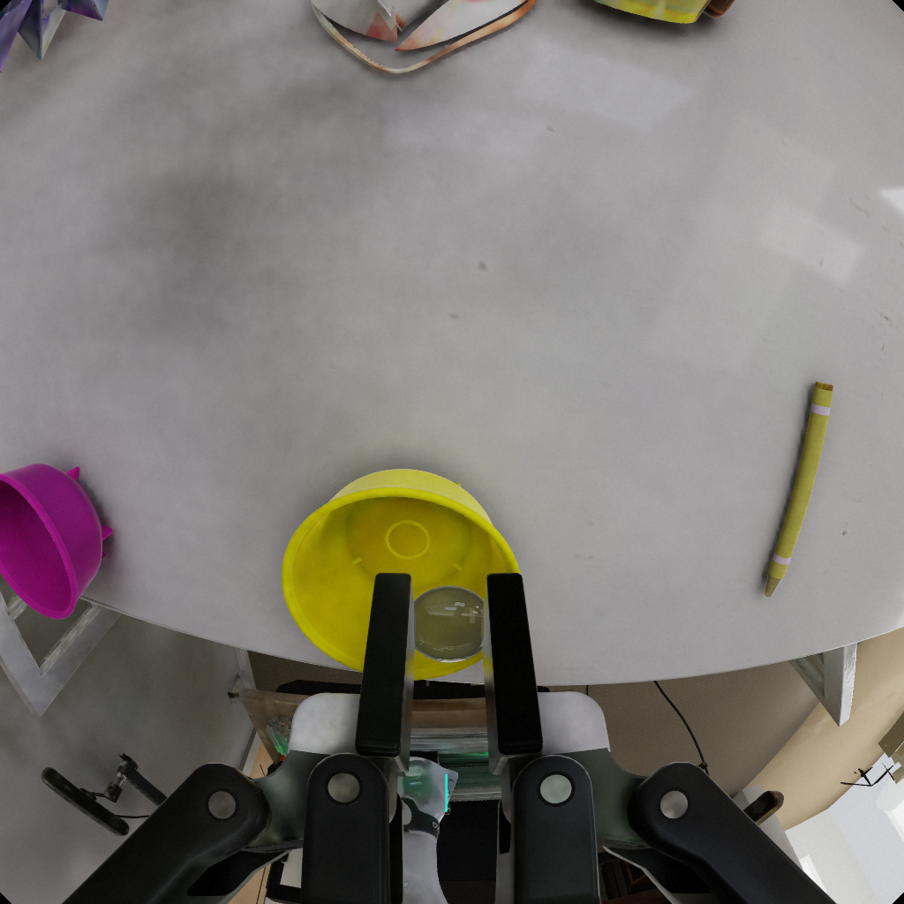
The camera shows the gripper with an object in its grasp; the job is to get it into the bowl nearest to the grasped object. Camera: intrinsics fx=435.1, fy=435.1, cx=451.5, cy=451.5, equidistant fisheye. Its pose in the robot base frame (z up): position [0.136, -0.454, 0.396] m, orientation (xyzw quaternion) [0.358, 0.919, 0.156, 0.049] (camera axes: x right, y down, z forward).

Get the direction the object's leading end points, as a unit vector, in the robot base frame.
[0.12, 0.14, -0.98]

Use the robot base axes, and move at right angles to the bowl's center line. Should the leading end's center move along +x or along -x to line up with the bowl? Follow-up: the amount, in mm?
+x, 8.7 mm

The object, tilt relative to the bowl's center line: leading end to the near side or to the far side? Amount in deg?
far side, 10°

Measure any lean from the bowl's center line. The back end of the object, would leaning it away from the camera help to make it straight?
Yes

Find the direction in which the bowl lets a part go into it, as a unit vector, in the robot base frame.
[0.00, 0.00, -1.00]

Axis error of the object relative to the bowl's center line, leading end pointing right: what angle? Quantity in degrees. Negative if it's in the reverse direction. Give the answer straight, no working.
+1

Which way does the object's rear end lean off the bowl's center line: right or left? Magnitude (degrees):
left, 1°

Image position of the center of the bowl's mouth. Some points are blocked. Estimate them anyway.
(399, 601)

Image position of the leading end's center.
(449, 618)

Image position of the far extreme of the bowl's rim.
(398, 677)

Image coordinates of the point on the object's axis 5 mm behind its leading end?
(449, 629)

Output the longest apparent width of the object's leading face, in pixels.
81 px

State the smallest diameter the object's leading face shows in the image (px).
68 px

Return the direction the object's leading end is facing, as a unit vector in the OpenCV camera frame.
[-0.02, -0.14, 0.99]

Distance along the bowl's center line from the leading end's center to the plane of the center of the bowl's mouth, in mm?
6.2 mm

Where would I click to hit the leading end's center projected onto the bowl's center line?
(396, 617)

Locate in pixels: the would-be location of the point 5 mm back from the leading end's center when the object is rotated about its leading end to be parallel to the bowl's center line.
(449, 633)
